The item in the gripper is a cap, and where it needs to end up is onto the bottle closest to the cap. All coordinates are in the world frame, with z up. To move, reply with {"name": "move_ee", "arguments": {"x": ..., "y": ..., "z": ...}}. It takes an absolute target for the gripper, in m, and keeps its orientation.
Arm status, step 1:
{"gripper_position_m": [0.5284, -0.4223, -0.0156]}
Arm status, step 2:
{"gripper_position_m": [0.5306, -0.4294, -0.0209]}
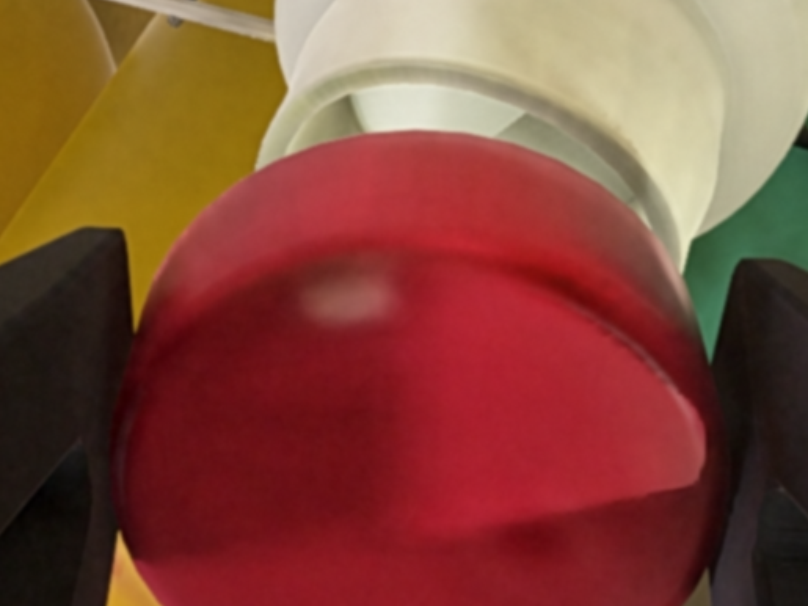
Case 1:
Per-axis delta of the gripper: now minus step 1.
[0.0022, -0.0071, -0.0053]
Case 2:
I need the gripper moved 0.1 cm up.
{"name": "move_ee", "arguments": {"x": 0.5306, "y": -0.4294, "z": -0.0199}}
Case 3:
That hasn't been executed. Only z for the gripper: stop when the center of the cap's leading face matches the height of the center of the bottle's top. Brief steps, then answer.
Now at [0.5306, -0.4294, -0.0209]
Move by [0.0000, 0.0000, -0.0135]
x: 0.5306 + 0.0000 = 0.5306
y: -0.4294 + 0.0000 = -0.4294
z: -0.0209 - 0.0135 = -0.0344
=> {"name": "move_ee", "arguments": {"x": 0.5306, "y": -0.4294, "z": -0.0344}}
